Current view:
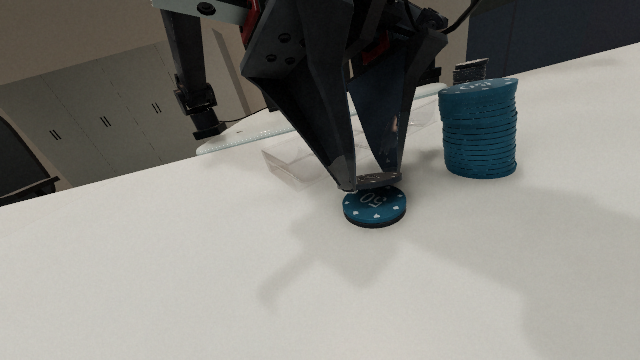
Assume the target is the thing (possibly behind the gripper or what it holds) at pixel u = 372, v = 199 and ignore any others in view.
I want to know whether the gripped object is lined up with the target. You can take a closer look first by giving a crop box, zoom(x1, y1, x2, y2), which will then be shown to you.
zoom(320, 130, 450, 260)
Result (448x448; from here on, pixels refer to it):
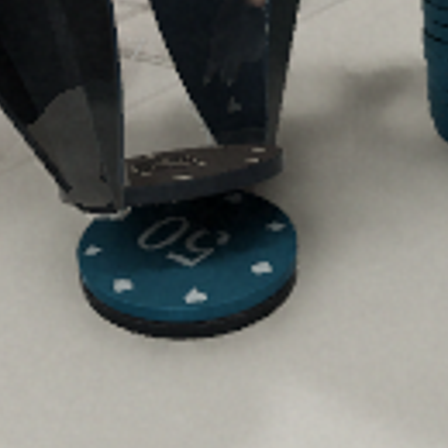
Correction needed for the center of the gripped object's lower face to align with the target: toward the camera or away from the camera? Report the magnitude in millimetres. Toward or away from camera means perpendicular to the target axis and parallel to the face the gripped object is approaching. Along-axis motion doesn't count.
1 mm toward
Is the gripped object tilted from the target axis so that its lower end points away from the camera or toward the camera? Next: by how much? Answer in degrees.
20.3° toward
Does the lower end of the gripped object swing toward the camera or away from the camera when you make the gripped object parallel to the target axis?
Away
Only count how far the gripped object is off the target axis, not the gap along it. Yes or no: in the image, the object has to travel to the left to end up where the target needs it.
No
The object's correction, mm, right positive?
1 mm
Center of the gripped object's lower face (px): (168, 181)
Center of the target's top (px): (181, 238)
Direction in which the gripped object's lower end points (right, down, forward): [0.18, 0.98, 0.11]
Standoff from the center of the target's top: 11 mm
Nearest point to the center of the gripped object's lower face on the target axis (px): (174, 184)
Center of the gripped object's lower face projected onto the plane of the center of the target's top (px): (175, 235)
